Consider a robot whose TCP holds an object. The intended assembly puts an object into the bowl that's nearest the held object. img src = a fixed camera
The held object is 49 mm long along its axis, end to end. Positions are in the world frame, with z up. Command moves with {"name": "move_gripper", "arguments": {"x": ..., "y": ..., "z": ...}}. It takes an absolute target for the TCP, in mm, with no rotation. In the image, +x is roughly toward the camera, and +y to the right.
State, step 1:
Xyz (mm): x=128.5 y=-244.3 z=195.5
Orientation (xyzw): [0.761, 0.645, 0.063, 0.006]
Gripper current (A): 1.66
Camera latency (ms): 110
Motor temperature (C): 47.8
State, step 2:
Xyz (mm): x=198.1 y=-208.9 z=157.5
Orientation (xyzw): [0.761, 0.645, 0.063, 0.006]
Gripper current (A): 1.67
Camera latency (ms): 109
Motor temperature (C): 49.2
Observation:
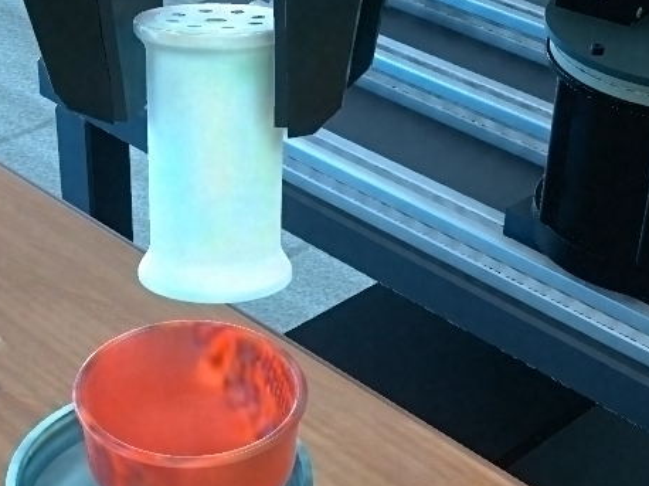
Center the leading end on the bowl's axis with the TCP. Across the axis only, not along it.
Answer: {"name": "move_gripper", "arguments": {"x": 200.5, "y": -213.6, "z": 157.5}}

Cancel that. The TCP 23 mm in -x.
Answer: {"name": "move_gripper", "arguments": {"x": 175.1, "y": -208.9, "z": 157.5}}

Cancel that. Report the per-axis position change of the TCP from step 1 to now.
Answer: x=69.6 y=35.4 z=-38.0

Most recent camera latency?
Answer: 109 ms
